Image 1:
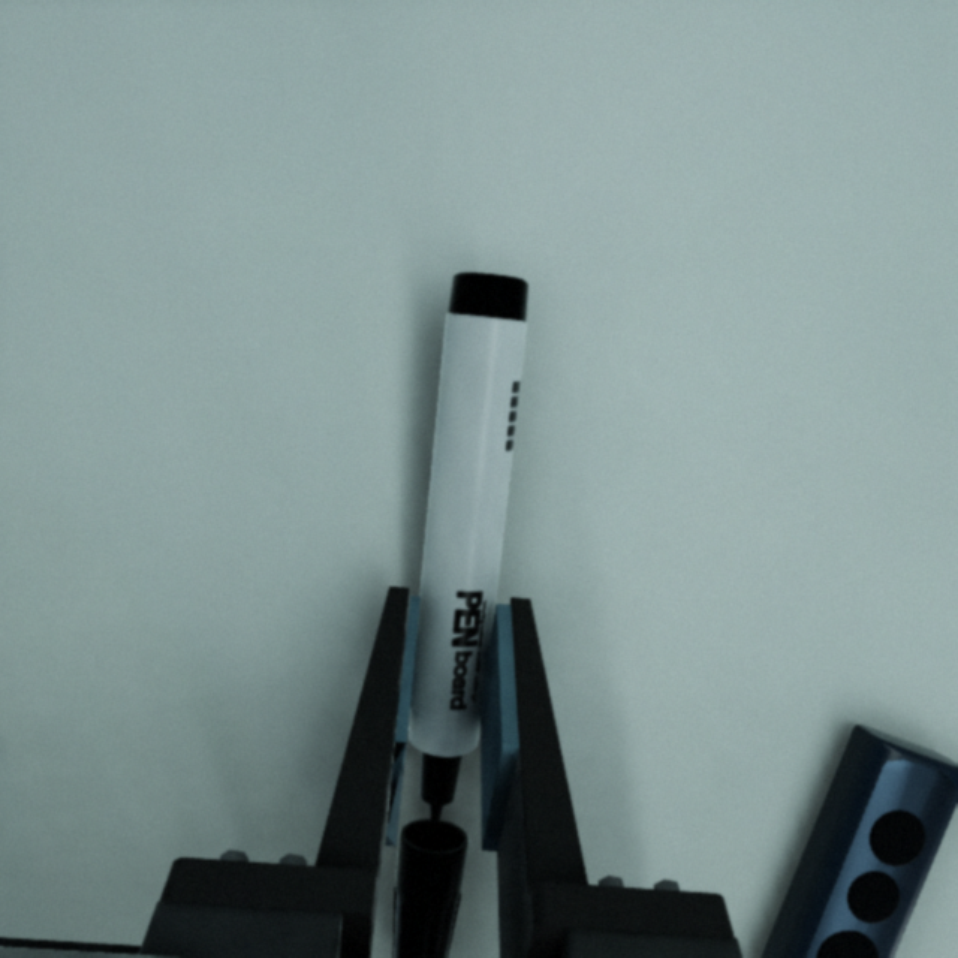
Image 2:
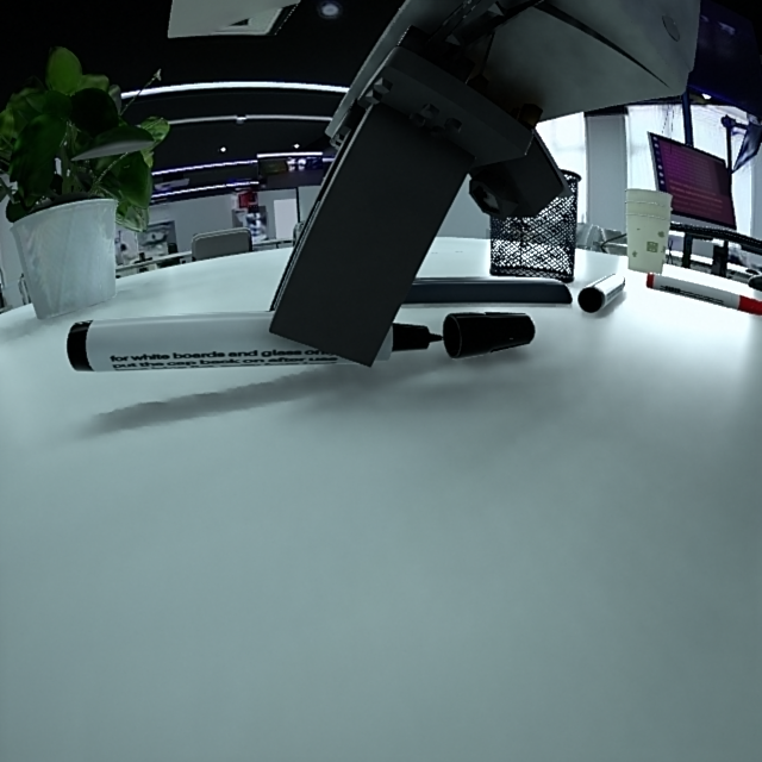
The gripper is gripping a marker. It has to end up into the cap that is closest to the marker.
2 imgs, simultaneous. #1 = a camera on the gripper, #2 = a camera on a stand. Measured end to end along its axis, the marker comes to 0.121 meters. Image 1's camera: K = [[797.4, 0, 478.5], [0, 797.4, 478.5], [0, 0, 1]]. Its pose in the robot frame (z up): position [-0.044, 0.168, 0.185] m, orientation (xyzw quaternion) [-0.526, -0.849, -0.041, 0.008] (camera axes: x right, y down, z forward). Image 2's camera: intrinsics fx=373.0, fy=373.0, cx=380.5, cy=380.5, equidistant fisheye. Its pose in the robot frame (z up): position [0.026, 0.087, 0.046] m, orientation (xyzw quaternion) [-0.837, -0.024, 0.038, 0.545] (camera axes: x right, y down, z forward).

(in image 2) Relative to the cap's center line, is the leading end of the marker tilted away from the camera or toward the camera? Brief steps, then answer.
If it were straight, the marker would be seen about 67° from end-on
It's seen about 64° from end-on
Its rear end leans 67 - 64 = 3° toward the camera, so its leading end points away from the camera
=> away

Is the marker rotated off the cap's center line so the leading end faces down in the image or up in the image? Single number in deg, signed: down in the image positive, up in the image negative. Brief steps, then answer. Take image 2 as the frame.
Leading end at (441, 337)
50 mm back along its center line: (290, 338)
If it were straight, that would be at (291, 356)
The difference has a component of 17.9 px up in the image
At about 3.26 px/mm, that's 17.9 / 3.26 = 5.5 mm
Its rear end leans asin(5.5 / 50) = 6° that way, so its leading end points down in the image
=> +6

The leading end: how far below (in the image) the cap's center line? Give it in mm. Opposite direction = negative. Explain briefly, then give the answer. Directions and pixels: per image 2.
Leading end at (441, 337), cap at (451, 336)
Gap along the axis ≈ 3.9 mm
Pushed straight in, it lands at (451, 336)
Its miss has a component of 0.3 px down in the image
Scale that way ≈ 2.92 px/mm
Offset = 0.3 / 2.92 = 0.1 mm
=> +0.1
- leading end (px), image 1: (435, 819)
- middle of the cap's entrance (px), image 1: (434, 835)
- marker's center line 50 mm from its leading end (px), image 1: (456, 611)
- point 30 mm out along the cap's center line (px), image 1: (449, 707)
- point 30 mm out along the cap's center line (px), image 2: (365, 346)
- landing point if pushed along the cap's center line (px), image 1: (433, 835)
